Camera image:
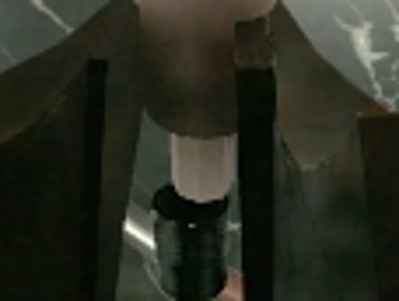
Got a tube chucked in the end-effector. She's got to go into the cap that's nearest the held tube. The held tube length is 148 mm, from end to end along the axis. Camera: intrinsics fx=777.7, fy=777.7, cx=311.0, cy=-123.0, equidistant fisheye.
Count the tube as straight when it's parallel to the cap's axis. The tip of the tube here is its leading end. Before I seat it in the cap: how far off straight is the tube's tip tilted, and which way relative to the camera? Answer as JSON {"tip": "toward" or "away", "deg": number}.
{"tip": "away", "deg": 10}
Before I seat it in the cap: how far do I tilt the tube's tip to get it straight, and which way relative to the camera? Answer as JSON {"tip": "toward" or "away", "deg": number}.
{"tip": "toward", "deg": 10}
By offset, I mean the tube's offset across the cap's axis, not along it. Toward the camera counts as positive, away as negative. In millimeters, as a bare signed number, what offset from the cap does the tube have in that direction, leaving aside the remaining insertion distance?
3
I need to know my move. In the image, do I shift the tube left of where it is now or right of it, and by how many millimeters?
Left of it, 3 mm
